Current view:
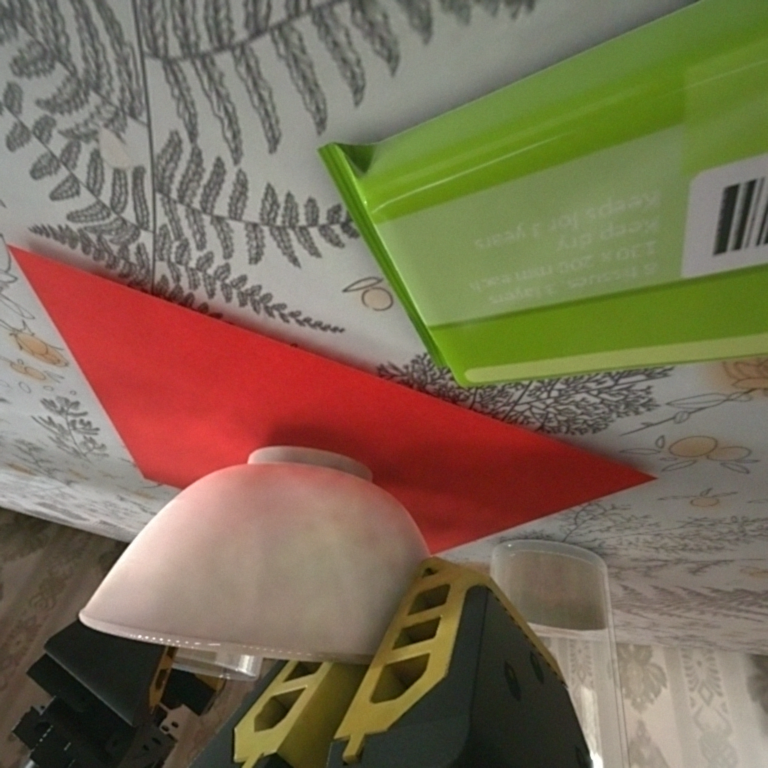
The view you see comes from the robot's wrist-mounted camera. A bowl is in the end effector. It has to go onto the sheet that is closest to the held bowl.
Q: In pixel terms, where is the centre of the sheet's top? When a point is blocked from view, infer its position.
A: [316, 478]

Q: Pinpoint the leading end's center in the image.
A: [312, 467]

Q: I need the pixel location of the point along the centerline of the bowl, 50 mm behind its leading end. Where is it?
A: [285, 605]

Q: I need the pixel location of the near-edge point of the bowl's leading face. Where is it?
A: [318, 449]

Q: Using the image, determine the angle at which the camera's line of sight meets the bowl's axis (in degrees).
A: 75 degrees

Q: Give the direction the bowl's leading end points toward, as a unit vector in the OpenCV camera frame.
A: [0.10, -0.88, 0.47]

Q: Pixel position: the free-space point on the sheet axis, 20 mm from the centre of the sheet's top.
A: [303, 519]

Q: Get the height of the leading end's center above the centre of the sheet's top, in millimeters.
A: 6.3 mm

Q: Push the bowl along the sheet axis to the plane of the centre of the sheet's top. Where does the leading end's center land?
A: [316, 453]

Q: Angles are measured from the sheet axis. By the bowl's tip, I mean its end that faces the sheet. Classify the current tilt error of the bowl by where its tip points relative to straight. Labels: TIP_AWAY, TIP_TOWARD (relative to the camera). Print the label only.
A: TIP_TOWARD

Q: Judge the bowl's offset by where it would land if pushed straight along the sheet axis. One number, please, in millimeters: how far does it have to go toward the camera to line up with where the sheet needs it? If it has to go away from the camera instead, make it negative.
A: -30.6 mm

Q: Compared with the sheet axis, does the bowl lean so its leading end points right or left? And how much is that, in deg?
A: left, 7 degrees

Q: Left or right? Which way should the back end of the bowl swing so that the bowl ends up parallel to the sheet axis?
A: left
